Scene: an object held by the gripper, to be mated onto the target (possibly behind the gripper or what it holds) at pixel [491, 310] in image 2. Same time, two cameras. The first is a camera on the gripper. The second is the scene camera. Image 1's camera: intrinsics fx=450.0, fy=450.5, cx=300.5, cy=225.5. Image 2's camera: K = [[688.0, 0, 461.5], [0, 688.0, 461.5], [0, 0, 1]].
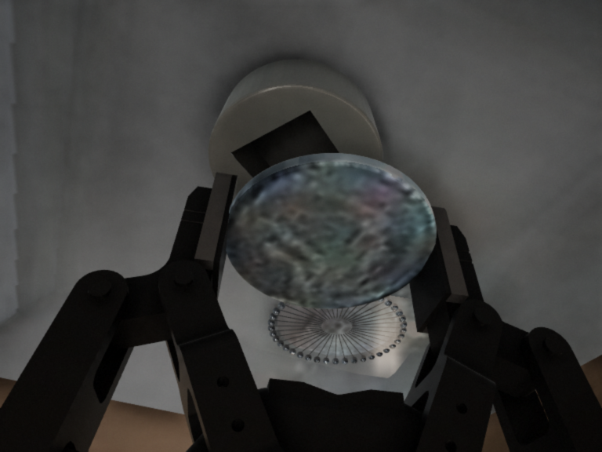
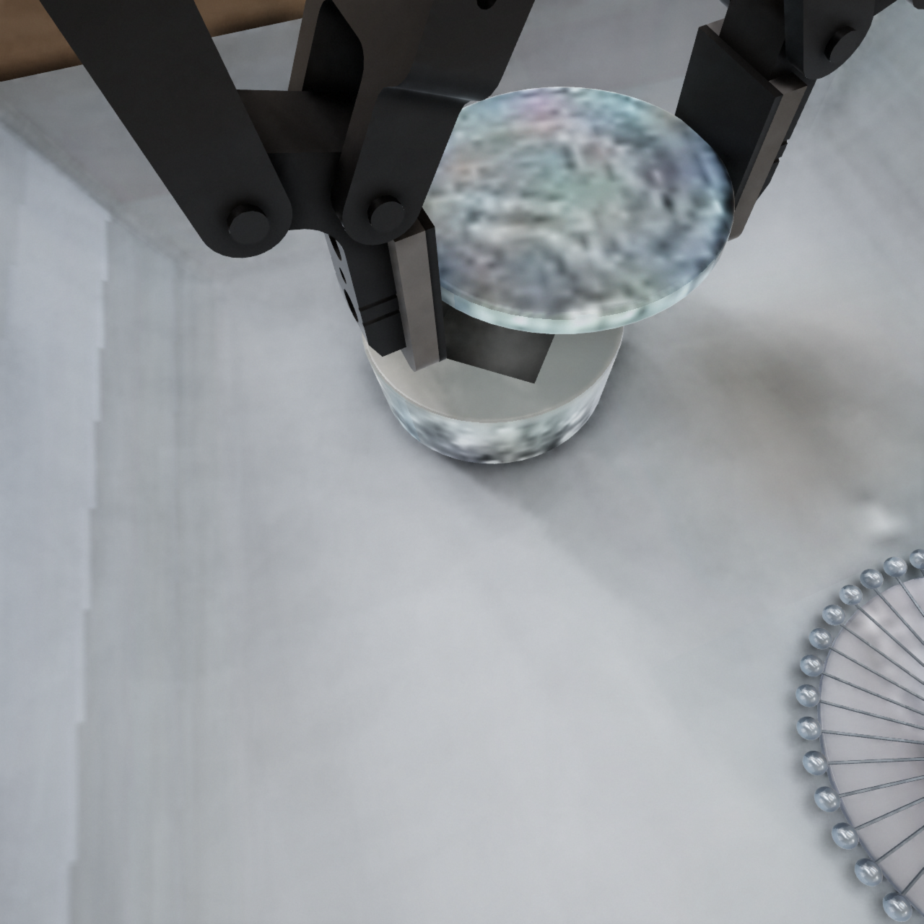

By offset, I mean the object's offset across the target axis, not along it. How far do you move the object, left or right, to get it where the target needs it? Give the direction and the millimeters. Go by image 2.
13.3 mm left

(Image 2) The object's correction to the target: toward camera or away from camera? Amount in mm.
Toward camera, 2.4 mm.
